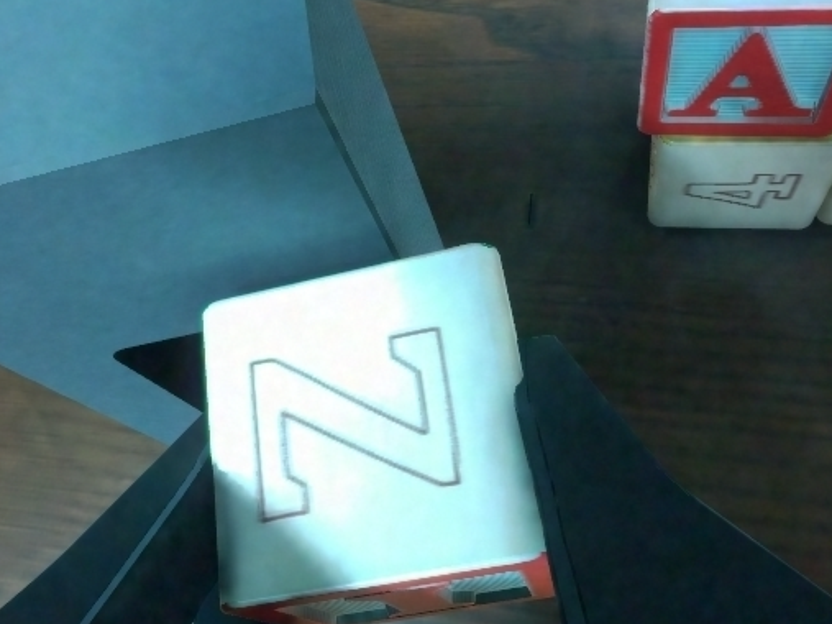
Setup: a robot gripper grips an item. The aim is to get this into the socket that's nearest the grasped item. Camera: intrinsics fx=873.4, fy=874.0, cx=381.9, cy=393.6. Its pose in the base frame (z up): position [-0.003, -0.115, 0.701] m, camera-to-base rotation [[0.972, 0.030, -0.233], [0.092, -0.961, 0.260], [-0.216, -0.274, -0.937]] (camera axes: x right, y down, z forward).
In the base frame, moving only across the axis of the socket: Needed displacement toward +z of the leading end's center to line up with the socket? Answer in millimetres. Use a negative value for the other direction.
-15.2
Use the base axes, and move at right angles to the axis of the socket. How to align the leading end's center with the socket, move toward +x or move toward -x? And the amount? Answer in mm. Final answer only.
16.8 mm -x
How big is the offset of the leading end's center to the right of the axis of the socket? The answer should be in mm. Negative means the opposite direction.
13.0
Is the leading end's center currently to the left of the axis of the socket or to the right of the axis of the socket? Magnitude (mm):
13.0 mm right
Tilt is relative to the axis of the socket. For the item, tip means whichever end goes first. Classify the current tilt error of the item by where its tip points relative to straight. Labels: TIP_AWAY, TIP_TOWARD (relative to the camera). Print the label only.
TIP_AWAY
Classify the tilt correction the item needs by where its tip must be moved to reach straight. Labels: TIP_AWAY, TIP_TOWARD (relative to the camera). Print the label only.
TIP_TOWARD
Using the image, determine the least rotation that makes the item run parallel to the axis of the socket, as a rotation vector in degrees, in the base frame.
[3, 1, 0]
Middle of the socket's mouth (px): (271, 366)
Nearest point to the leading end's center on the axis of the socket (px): (274, 395)
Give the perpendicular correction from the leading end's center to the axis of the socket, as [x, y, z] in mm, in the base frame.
[-16.8, -3.8, -15.2]
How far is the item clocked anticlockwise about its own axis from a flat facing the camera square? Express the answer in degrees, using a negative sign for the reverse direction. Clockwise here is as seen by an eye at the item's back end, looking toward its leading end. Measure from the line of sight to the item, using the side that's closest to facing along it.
10
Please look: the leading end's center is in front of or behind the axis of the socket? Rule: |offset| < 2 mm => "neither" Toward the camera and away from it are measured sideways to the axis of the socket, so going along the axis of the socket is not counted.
In front
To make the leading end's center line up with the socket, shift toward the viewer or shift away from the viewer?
Away
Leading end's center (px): (375, 330)
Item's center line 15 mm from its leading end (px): (393, 459)
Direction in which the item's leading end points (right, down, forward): [-0.12, -0.93, 0.35]
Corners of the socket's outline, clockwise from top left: (104, 352), (354, 298), (408, 378), (210, 417)
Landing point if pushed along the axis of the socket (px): (371, 297)
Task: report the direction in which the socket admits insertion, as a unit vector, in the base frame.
[-0.22, 0.97, 0.00]
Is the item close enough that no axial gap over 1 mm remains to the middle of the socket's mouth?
No
